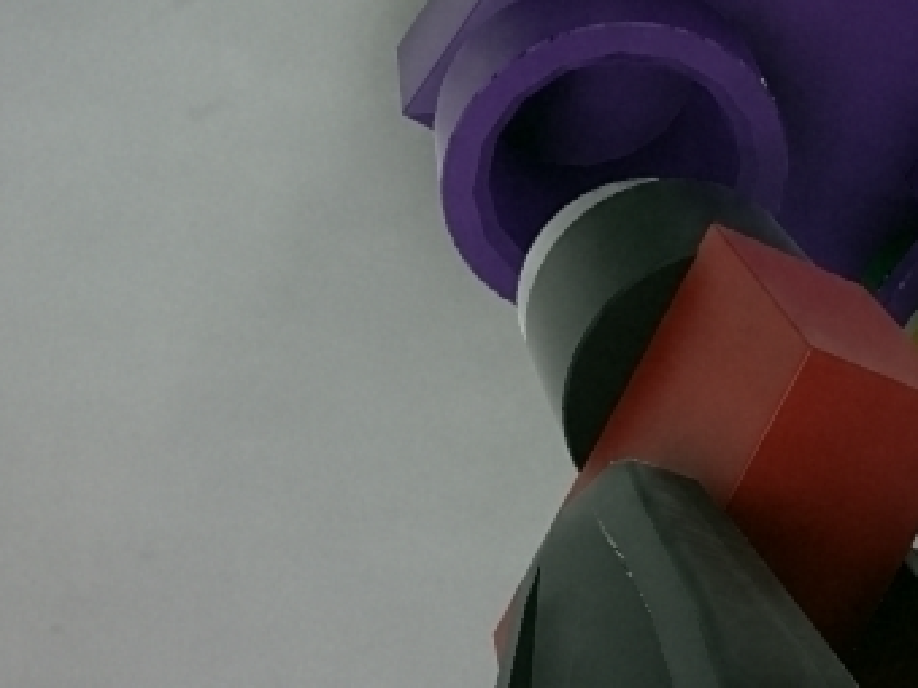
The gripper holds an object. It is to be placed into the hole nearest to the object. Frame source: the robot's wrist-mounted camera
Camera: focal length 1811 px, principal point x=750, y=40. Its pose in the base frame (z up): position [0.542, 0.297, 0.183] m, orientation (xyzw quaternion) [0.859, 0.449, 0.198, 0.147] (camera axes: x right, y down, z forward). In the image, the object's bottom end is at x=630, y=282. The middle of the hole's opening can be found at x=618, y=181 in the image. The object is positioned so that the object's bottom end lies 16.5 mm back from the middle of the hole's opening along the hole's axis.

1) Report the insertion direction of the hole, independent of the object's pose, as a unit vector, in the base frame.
[0.00, 0.00, -1.00]
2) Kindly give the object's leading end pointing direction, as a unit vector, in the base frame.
[0.10, -0.17, -0.98]
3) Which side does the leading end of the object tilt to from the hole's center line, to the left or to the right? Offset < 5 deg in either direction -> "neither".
Left
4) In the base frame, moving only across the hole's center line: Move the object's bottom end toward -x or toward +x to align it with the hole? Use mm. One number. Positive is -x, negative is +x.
0
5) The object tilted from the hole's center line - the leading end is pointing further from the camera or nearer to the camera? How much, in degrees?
9 deg further
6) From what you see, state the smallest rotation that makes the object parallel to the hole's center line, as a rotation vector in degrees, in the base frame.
[10, 6, 0]
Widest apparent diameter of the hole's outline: 276 px
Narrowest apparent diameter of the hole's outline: 232 px
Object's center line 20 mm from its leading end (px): x=689, y=378
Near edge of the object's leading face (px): x=599, y=181
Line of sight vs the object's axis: 26 deg
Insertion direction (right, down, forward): [-0.21, -0.43, 0.88]
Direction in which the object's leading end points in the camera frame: [-0.29, -0.25, 0.92]
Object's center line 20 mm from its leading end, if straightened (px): x=668, y=420
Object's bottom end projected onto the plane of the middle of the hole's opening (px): x=604, y=190
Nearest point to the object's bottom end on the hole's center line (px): x=644, y=273
